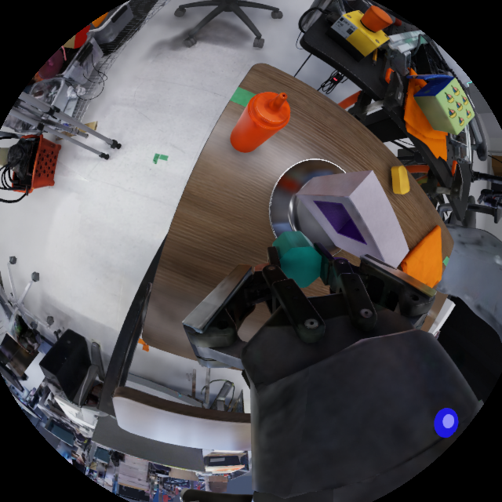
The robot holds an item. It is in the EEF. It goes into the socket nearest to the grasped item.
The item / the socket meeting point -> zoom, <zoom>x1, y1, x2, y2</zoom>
<zoom>260, 140, 410, 290</zoom>
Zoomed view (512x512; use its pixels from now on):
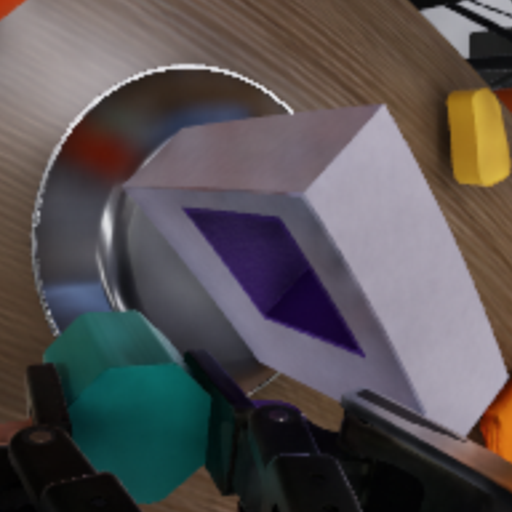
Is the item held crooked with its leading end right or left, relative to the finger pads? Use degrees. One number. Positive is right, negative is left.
46
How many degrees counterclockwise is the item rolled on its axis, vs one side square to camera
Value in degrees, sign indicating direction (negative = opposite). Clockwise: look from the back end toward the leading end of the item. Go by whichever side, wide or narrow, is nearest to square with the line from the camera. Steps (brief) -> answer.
Across its leading end, its midline runs from (151, 329) to (195, 373)
Square to the camera, that would run from (149, 326) to (198, 377)
So it's rolled about 26° clockwise
=> -26
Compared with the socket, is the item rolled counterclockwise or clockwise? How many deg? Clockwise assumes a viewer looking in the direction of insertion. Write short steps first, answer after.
Across its leading end, its midline runs from (151, 329) to (195, 373)
Matched to the socket, that would run from (151, 330) to (195, 373)
So it's rolled about 2° counterclockwise
=> 2° counterclockwise
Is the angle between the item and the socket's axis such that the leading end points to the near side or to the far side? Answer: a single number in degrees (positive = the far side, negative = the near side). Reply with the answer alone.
-12
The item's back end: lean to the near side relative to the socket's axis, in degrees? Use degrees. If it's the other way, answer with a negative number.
-12
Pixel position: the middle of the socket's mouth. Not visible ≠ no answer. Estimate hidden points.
(270, 276)
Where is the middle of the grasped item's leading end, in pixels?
(174, 352)
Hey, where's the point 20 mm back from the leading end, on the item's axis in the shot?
(119, 405)
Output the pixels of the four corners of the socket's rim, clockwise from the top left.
(187, 211), (278, 222), (359, 351), (264, 315)
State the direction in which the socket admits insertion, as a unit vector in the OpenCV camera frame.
[0.71, -0.70, -0.10]
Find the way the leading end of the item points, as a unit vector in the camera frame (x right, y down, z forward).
[0.66, -0.69, -0.30]
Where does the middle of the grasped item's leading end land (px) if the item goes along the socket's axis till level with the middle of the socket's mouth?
(256, 266)
